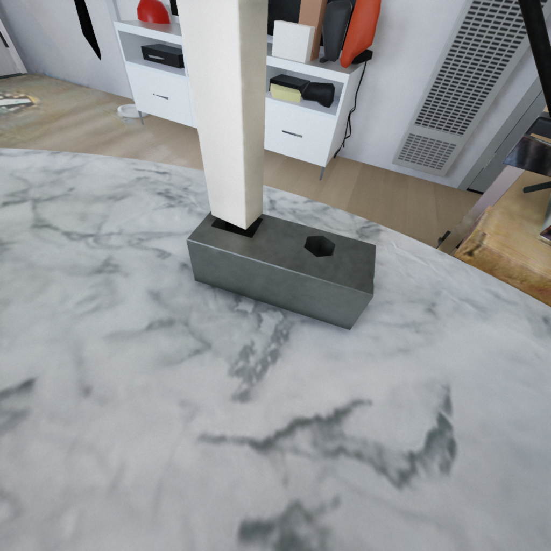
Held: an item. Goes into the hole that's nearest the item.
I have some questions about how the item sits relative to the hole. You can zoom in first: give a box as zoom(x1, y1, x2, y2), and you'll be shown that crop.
zoom(110, 0, 400, 290)
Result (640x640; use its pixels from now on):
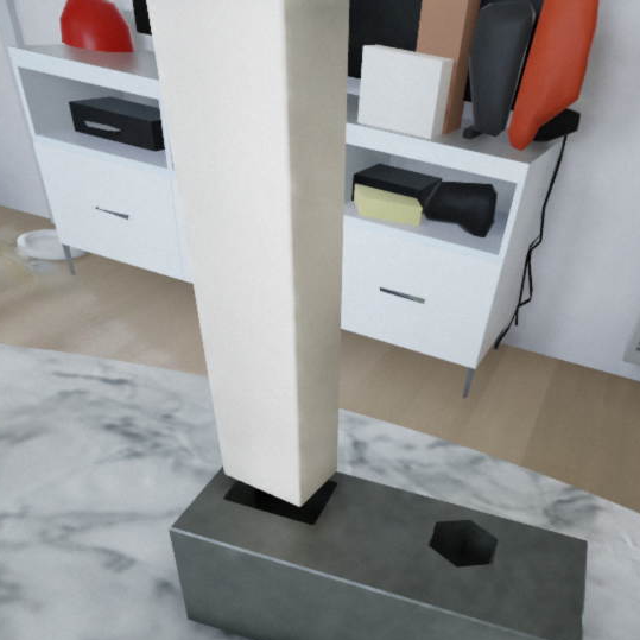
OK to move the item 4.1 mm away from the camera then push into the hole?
Not yet. That move goes the wrong way. Tilt the item's upper end 3 deg right, pivoting on its lower end. Turn it 12 deg counterclockwise, as seen from its upper end. Shift the item 4.1 mm toward the camera. Then push it straight in.
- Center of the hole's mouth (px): (282, 490)
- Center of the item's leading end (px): (281, 473)
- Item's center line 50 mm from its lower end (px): (267, 257)
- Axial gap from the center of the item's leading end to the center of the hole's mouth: 2.5 mm
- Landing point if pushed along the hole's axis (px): (281, 480)
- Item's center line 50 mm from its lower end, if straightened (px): (279, 255)
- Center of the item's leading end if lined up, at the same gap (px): (282, 482)
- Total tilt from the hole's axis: 3 deg
